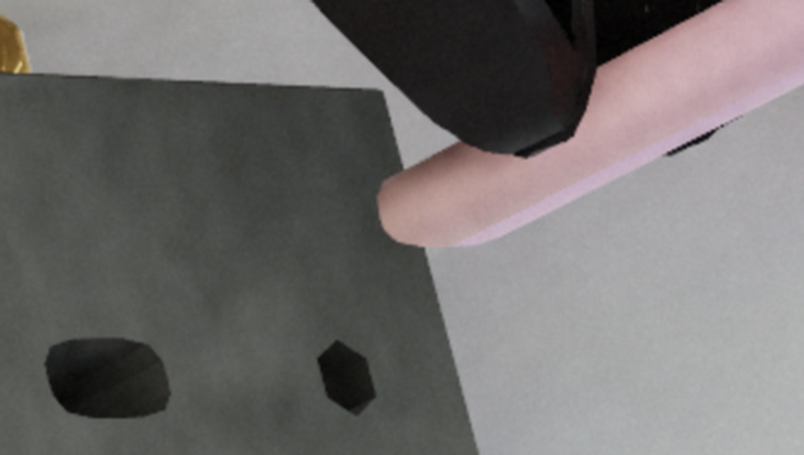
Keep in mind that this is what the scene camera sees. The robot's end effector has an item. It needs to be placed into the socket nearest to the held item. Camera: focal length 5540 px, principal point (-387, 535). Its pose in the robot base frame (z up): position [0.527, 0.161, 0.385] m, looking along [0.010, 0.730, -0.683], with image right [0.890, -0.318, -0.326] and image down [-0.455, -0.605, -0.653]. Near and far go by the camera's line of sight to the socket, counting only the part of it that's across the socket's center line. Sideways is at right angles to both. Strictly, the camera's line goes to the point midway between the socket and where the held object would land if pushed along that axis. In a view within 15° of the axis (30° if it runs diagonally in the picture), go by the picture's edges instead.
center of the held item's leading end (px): (425, 217)
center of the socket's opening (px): (108, 378)
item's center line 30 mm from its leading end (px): (703, 74)
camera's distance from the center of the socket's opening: 42.5 cm
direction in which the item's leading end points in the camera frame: [-0.52, 0.29, 0.80]
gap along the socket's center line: 27.9 mm
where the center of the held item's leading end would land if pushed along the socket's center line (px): (173, 347)
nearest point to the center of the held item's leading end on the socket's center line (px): (360, 248)

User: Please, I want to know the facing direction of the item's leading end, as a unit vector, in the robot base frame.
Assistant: [-0.59, 0.58, -0.56]

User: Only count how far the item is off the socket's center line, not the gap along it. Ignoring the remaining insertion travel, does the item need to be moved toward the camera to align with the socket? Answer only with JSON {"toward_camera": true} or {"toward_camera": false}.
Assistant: {"toward_camera": true}

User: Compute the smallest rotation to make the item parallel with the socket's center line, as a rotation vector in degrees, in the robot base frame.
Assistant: [0, 4, 4]

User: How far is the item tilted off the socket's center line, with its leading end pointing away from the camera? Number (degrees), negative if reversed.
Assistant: 5.4

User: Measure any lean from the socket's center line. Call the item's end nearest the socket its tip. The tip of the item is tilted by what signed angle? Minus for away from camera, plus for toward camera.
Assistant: -5.4°
